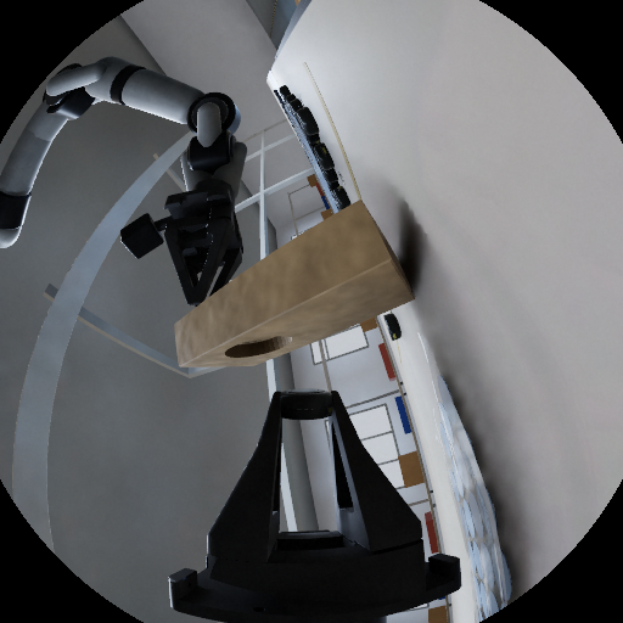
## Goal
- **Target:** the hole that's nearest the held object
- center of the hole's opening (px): x=258, y=347
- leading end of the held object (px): x=304, y=389
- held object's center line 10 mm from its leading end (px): x=305, y=409
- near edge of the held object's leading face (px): x=306, y=392
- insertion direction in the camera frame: [-0.27, -0.91, 0.32]
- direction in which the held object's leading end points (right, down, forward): [-0.02, -0.97, 0.22]
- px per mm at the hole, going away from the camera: 0.5
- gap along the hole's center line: 25.8 mm
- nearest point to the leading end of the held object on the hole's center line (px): x=271, y=398
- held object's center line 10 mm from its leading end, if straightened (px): x=309, y=408
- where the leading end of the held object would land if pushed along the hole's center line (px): x=291, y=342
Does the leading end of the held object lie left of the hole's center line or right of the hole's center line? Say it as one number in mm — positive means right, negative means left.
17.1
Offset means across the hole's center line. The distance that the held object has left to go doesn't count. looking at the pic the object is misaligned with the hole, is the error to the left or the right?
to the right
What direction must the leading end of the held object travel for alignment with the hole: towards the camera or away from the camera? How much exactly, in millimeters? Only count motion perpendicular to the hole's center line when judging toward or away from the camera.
Unclear from this view: probably between 7.0 mm towards and 4.0 mm away. A closer look or another angle would help.
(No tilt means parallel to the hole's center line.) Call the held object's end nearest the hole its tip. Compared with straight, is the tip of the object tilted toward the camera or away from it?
The tip is tilted 7.7° toward the camera.
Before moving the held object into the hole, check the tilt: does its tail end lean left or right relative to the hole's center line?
left
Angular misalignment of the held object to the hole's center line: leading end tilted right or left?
right
